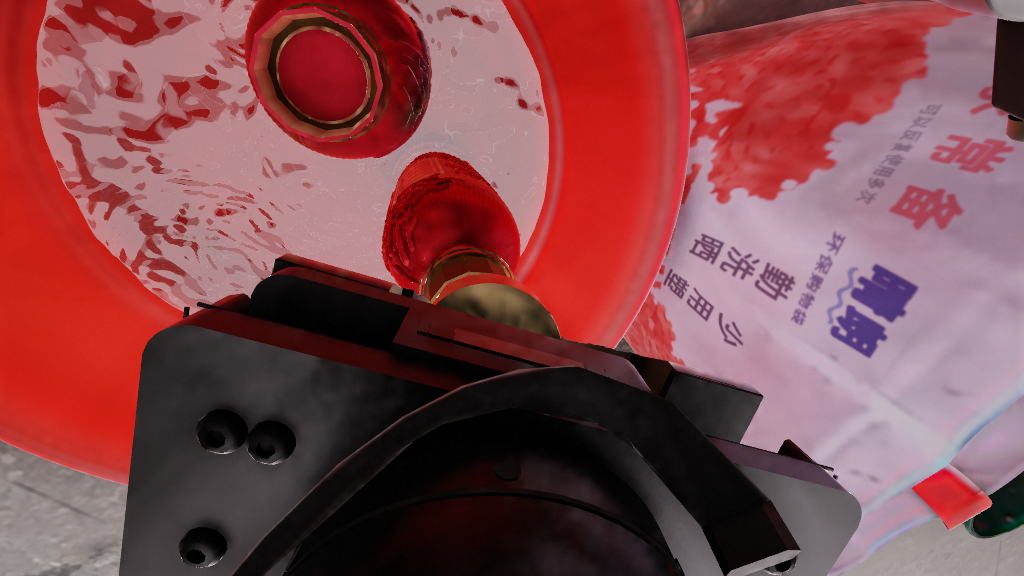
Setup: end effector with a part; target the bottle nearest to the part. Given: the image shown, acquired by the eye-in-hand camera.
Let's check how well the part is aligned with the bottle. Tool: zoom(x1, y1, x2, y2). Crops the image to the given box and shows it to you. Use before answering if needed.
zoom(370, 160, 640, 430)
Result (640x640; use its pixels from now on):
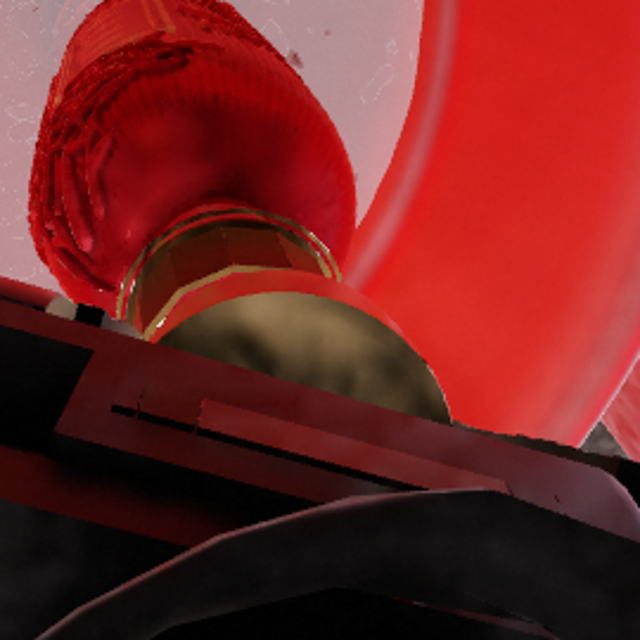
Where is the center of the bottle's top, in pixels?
[247, 362]
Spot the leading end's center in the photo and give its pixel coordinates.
[278, 417]
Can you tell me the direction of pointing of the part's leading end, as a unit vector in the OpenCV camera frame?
[-0.07, -0.19, 0.98]
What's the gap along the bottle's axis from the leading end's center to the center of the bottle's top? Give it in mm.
35 mm
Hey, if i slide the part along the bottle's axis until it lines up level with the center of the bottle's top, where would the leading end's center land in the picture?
[244, 312]
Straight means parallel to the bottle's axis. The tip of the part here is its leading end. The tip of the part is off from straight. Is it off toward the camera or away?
away
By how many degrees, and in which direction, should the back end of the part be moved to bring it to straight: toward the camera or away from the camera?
19°, away from the camera
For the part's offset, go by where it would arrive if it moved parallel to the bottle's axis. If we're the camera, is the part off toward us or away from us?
toward us
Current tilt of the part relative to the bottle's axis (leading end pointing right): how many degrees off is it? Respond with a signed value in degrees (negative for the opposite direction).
4
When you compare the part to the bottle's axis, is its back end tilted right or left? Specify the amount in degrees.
Left, 4°
